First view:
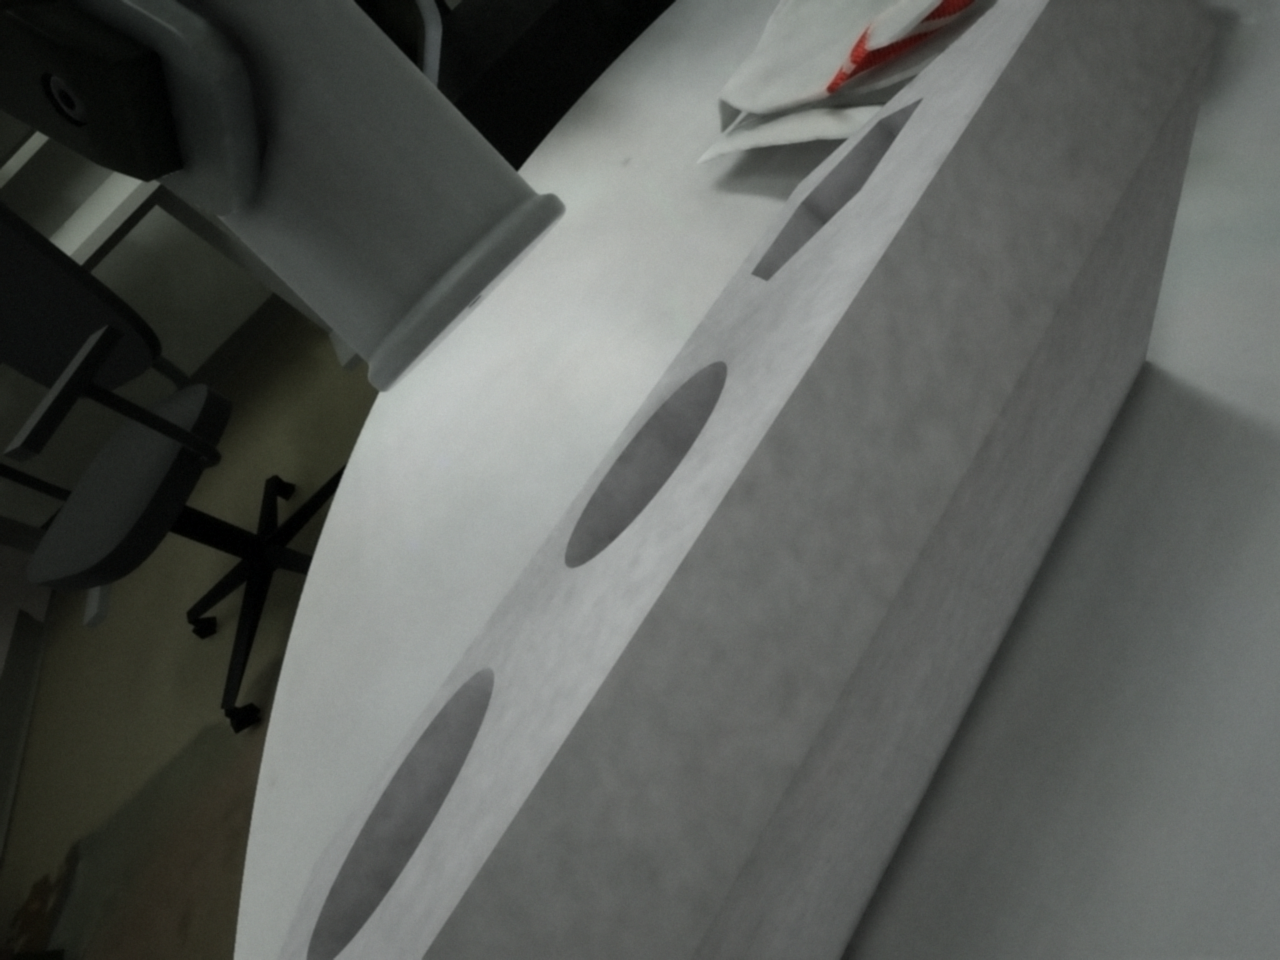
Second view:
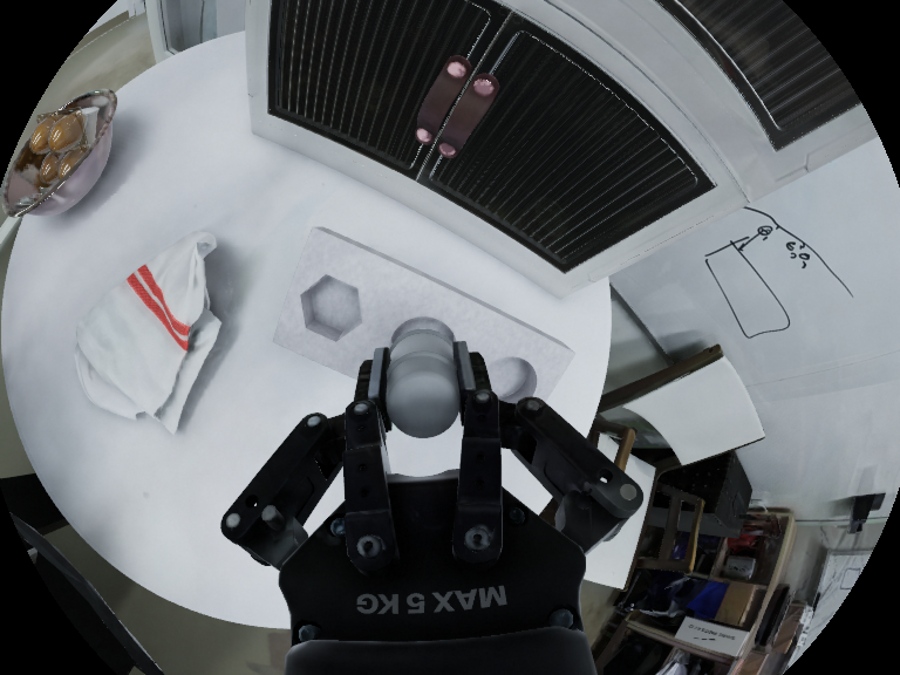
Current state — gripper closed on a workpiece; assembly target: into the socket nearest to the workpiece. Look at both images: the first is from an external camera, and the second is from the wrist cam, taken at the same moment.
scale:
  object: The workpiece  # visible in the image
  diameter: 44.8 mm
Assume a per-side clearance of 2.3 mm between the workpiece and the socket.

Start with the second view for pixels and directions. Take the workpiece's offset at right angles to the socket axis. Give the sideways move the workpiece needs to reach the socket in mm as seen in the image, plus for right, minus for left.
+0.7 mm

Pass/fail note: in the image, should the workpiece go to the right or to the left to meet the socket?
To the right

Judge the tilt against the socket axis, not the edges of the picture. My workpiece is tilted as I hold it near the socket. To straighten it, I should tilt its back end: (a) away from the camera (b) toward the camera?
a

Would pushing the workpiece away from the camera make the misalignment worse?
No
